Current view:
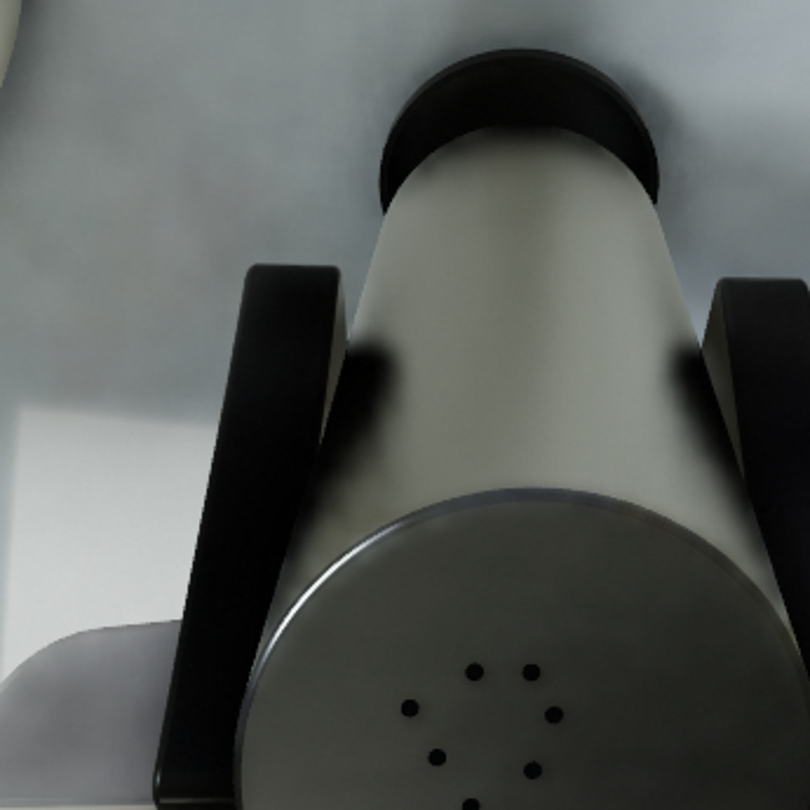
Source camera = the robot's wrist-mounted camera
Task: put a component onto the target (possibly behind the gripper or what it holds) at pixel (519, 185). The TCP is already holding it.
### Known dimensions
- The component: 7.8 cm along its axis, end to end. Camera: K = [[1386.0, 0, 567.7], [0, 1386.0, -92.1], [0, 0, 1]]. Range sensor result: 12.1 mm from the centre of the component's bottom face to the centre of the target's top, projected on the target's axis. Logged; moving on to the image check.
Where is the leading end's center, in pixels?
(521, 264)

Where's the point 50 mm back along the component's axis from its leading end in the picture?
(525, 503)

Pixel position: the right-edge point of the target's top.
(660, 183)

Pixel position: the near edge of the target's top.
(518, 55)

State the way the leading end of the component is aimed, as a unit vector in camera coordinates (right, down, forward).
[-0.04, -0.10, 0.99]

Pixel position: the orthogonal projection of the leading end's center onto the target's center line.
(520, 240)

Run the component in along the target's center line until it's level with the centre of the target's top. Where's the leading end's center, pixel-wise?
(520, 207)

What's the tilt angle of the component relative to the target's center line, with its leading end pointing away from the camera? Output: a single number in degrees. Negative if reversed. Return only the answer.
12.3

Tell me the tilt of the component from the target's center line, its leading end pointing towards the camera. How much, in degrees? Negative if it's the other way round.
-12.3

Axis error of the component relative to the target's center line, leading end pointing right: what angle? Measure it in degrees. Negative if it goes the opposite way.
-0.1

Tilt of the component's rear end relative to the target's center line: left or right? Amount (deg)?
Right, 0.1 degrees

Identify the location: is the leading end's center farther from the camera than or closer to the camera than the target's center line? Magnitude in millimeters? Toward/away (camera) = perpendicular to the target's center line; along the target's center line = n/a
Farther, 2.9 mm

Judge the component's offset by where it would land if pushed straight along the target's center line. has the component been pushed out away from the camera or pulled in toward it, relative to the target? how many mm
pushed out away from the camera, 2.9 mm

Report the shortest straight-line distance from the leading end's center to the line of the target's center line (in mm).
2.9 mm
